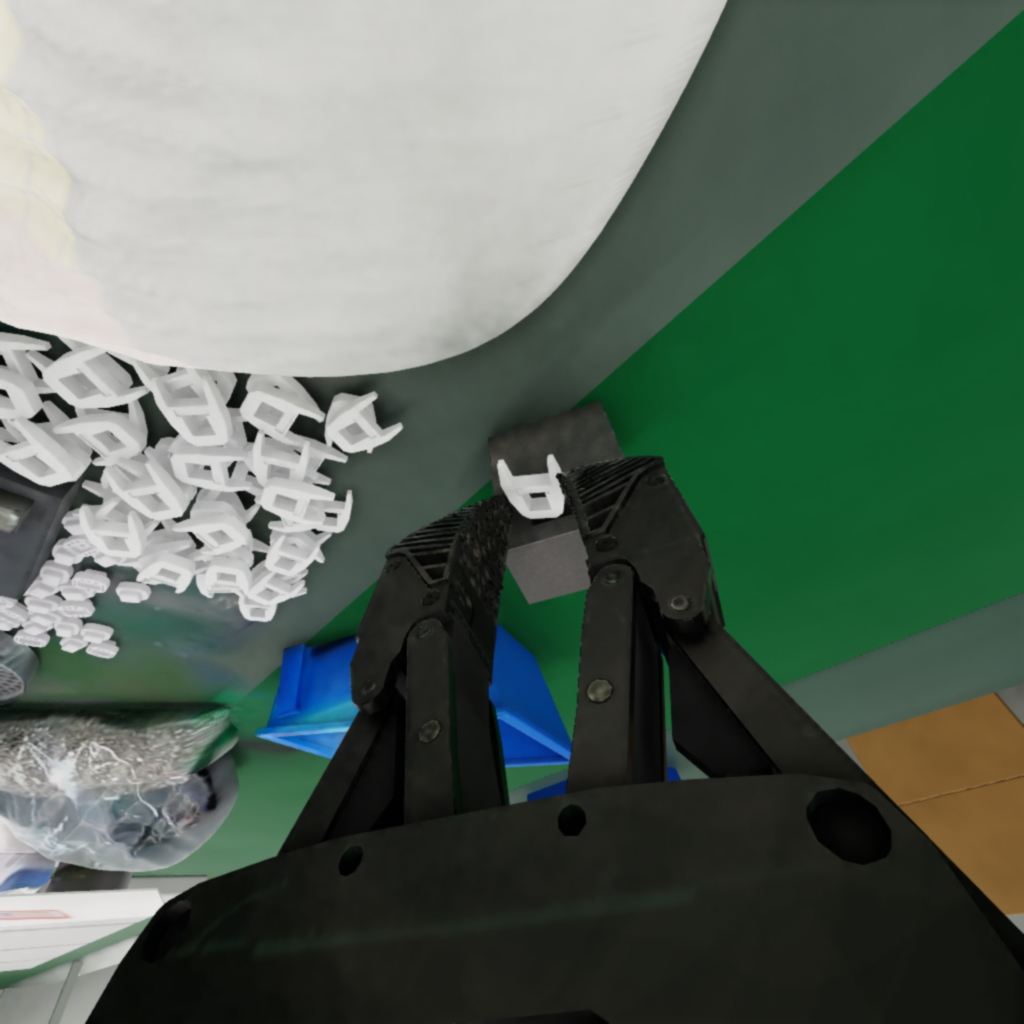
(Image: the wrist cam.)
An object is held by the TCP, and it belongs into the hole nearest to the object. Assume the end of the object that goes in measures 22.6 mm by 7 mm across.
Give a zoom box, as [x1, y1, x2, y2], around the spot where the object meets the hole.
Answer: [470, 440, 600, 570]
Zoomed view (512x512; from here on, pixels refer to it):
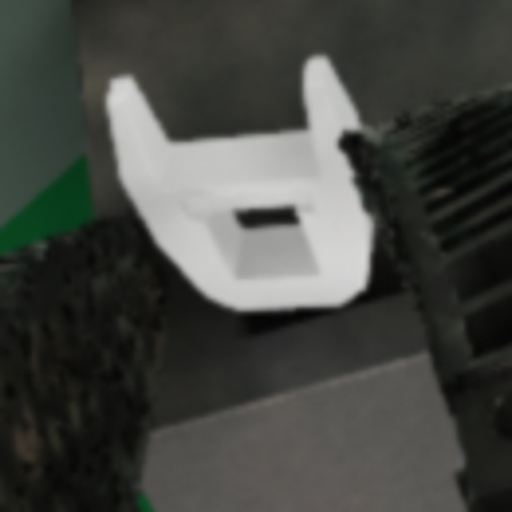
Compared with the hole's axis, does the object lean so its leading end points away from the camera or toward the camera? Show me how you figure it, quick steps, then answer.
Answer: If it were straight, the object would be seen about 43° from end-on
It's seen about 40° from end-on
Its rear end leans 43 - 40 = 3° toward the camera, so its leading end points away from the camera
Answer: Away
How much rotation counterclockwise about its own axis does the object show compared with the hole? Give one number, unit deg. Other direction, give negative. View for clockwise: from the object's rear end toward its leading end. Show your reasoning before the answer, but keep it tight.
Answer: Across its leading end, its midline runs from (227, 288) to (362, 280)
Matched to the hole, that would run from (227, 304) to (361, 264)
So it's rolled about 17° clockwise
Answer: -17
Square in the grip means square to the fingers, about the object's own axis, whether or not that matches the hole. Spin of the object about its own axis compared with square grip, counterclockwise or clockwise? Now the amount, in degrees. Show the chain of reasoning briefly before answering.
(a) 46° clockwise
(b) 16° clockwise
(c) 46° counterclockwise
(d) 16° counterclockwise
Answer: Across its leading end, its midline runs from (227, 288) to (362, 280)
Square in the fingers, that would run from (227, 303) to (362, 264)
So it's rolled about 16° clockwise
Answer: b
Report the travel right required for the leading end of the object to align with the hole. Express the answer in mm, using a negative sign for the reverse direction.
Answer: 5.1
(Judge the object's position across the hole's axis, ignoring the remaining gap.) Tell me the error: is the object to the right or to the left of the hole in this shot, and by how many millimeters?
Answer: To the left, 5.1 millimeters
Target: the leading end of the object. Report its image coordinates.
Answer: (294, 284)
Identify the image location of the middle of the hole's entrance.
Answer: (343, 274)
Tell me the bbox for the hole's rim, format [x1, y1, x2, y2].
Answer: [223, 207, 470, 342]
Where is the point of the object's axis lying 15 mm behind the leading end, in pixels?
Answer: (256, 194)
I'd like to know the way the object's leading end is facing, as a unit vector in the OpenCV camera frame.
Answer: [0.30, 0.59, 0.75]
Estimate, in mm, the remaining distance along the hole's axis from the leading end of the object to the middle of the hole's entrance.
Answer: 1.5 mm
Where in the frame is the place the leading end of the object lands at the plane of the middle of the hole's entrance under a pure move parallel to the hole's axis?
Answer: (298, 293)
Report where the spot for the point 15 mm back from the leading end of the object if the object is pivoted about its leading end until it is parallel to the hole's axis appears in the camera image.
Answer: (254, 187)
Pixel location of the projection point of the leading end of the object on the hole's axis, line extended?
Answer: (339, 265)
